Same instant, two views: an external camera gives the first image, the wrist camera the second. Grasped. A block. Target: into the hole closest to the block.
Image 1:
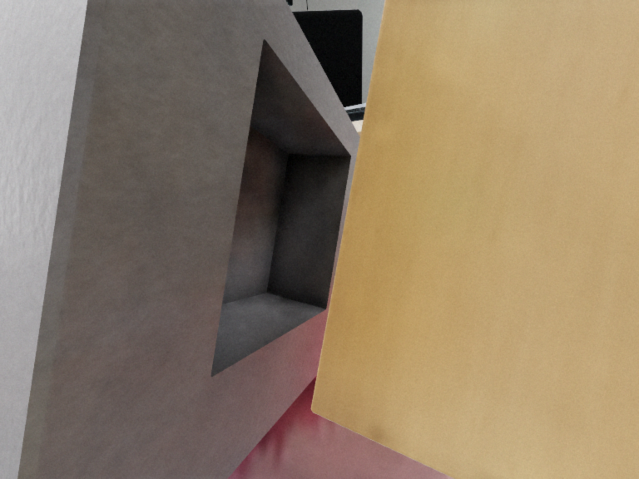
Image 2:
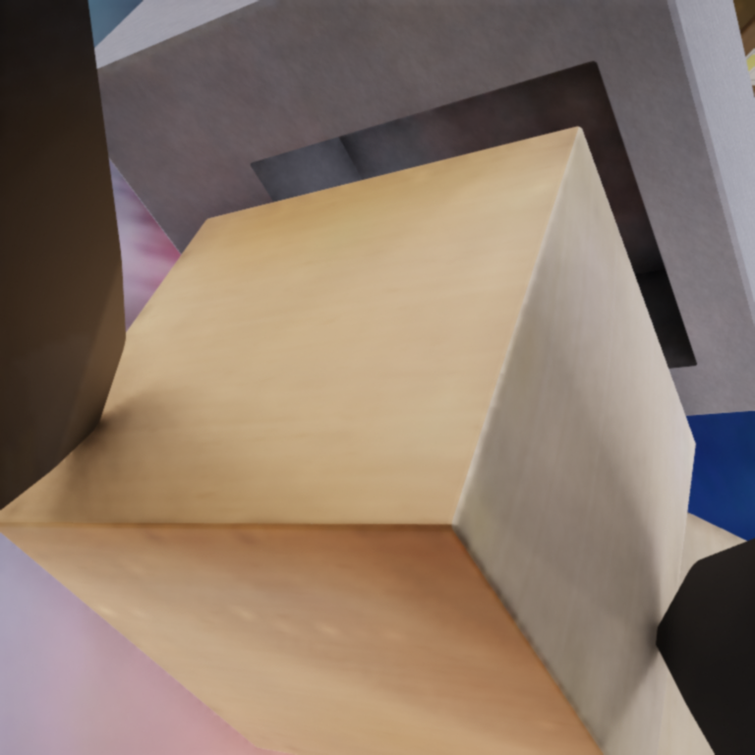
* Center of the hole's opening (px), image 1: [307, 225]
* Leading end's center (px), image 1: [380, 223]
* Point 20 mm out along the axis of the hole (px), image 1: [377, 236]
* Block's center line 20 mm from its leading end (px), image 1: [474, 237]
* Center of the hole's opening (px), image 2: [475, 265]
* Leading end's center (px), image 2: [453, 331]
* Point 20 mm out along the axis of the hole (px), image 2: [446, 346]
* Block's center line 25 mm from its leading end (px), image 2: [404, 458]
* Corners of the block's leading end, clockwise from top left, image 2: [206, 217], [581, 123], [696, 443], [374, 457]
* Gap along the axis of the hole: 20.8 mm
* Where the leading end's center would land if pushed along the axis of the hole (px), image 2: [483, 246]
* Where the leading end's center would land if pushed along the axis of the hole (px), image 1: [303, 213]
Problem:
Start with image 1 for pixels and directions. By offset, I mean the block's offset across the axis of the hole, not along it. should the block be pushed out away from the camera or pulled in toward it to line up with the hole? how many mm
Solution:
pushed out away from the camera, 3.4 mm
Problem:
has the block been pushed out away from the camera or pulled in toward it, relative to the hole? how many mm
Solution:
pulled in toward the camera, 3.4 mm
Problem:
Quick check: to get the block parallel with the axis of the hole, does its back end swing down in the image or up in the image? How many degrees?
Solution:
Up, 1.1 degrees
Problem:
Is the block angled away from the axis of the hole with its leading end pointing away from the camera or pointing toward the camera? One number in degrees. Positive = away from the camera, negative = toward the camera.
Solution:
0.1
